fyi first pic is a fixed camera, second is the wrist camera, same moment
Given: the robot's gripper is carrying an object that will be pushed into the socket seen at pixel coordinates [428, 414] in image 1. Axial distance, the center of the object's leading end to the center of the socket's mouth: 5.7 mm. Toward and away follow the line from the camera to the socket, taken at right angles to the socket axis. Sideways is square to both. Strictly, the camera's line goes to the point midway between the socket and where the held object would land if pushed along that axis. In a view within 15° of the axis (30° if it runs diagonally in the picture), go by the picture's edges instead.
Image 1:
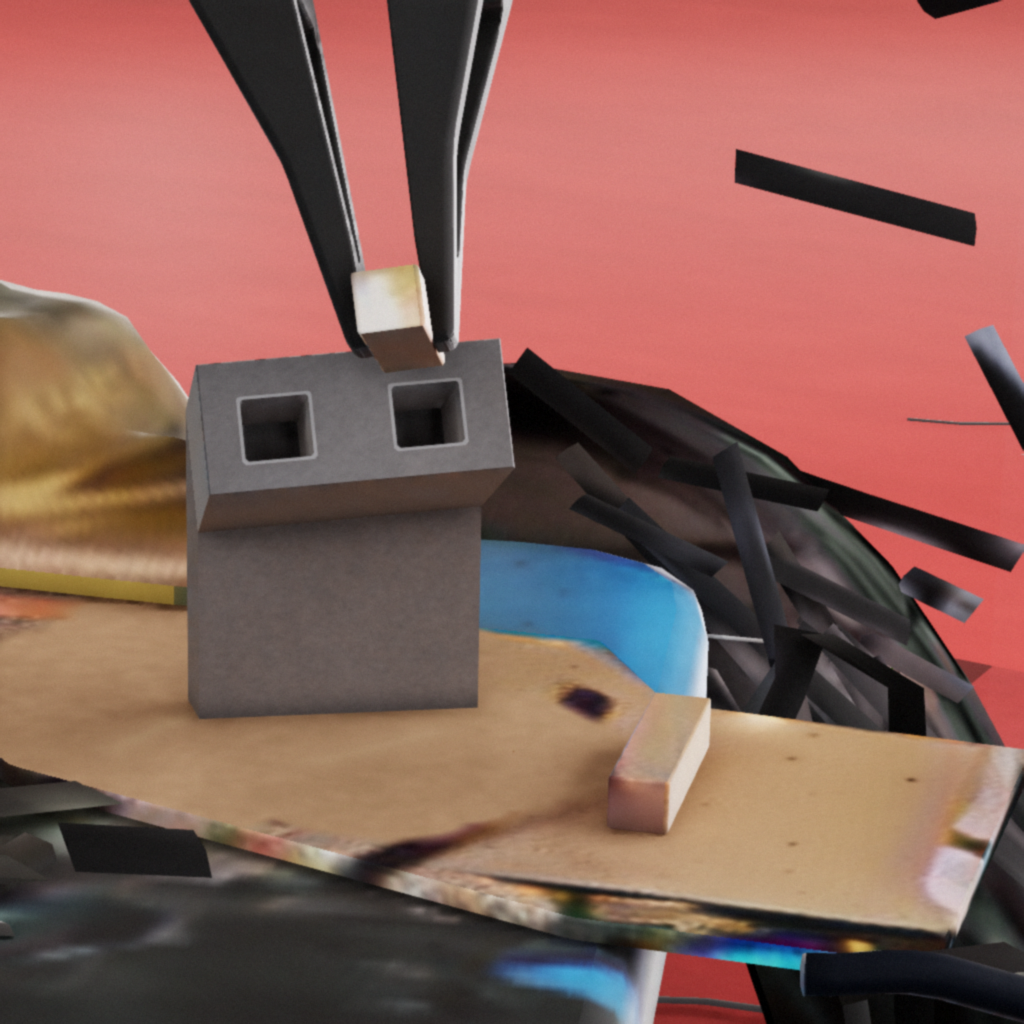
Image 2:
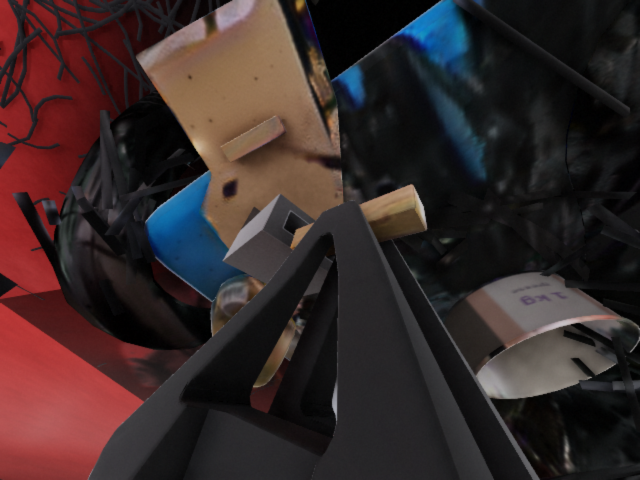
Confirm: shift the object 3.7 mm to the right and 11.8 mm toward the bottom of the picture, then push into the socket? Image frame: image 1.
Not yet. Tilt the object's rear end 10 degrees to the right and 2 degrees toward the top of the picture, pivoting on its leading end. Then make that move, and slide it straight in.
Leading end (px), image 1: (410, 341)
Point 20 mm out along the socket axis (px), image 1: (440, 395)
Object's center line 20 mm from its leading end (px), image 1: (401, 324)
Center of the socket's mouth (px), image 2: (297, 226)
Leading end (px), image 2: (301, 245)
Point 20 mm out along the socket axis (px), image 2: (325, 208)
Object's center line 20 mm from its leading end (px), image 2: (340, 232)
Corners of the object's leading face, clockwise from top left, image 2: (295, 229), (311, 243), (306, 261), (289, 247)
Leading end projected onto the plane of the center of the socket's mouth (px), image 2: (293, 249)
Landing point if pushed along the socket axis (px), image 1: (407, 347)
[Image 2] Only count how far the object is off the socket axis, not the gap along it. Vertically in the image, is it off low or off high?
Low
